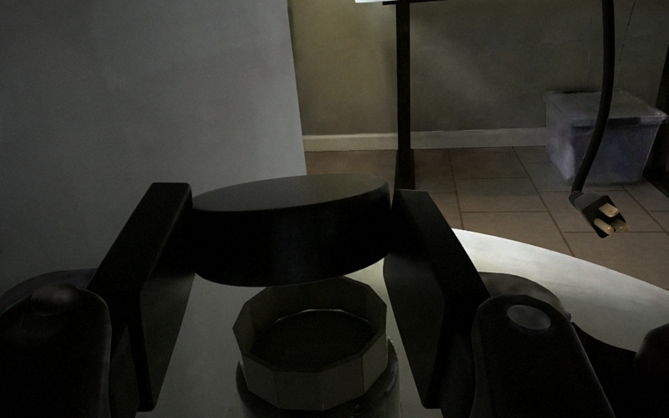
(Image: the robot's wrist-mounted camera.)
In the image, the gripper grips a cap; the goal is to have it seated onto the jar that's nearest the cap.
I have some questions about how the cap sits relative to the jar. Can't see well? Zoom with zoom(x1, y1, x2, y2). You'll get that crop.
zoom(120, 28, 510, 418)
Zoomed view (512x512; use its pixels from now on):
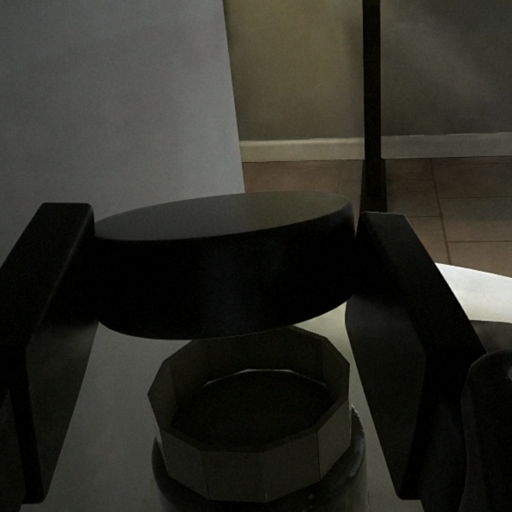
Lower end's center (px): [228, 294]
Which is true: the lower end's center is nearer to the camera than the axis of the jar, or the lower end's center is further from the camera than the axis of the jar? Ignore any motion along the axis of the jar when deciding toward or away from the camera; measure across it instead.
Nearer
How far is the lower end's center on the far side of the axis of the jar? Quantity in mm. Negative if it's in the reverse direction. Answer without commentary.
-3.3
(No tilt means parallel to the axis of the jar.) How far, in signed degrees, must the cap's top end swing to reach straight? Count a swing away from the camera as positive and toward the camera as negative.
-13.9°
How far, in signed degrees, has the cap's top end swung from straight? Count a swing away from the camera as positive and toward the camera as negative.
+13.9°
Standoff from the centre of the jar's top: 20.8 mm
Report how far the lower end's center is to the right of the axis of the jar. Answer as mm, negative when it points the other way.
-1.8
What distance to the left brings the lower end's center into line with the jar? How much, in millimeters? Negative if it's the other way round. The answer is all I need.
-1.8
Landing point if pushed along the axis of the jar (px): [241, 391]
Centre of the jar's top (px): [249, 378]
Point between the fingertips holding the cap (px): [224, 260]
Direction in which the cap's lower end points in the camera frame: [0.10, 0.97, 0.20]
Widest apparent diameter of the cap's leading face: 265 px
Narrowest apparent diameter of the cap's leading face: 75 px
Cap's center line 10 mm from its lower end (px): [221, 237]
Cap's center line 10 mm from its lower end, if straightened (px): [221, 241]
